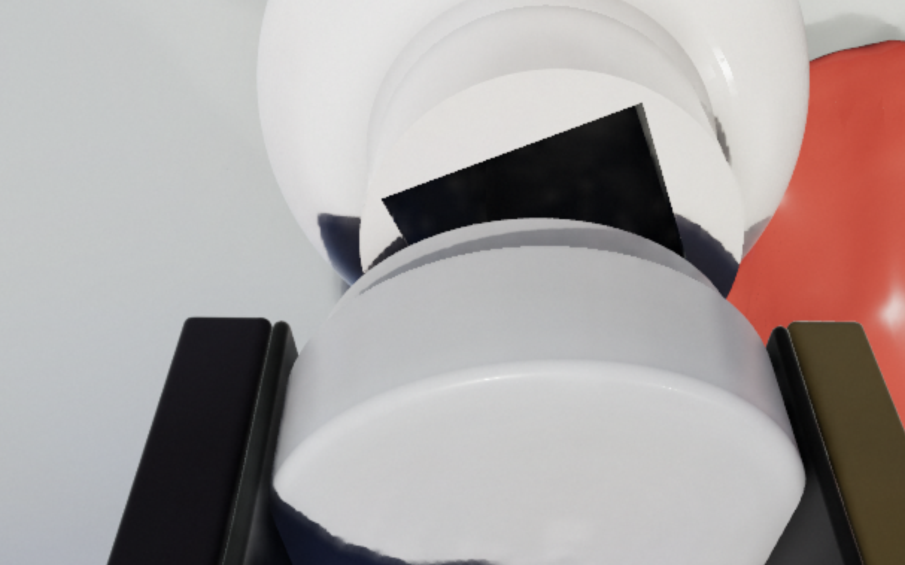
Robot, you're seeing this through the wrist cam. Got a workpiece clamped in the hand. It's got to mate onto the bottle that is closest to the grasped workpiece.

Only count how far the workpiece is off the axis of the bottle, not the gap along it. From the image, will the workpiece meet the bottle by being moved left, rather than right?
No
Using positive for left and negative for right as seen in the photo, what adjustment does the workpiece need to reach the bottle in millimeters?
-3 mm
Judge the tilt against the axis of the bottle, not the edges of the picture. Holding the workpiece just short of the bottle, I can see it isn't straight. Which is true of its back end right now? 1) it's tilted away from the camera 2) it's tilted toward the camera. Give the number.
1
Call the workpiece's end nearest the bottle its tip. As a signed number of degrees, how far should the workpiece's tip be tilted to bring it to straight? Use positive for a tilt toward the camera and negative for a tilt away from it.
-7.3°
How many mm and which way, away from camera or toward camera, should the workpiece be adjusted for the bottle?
9 mm toward the camera.
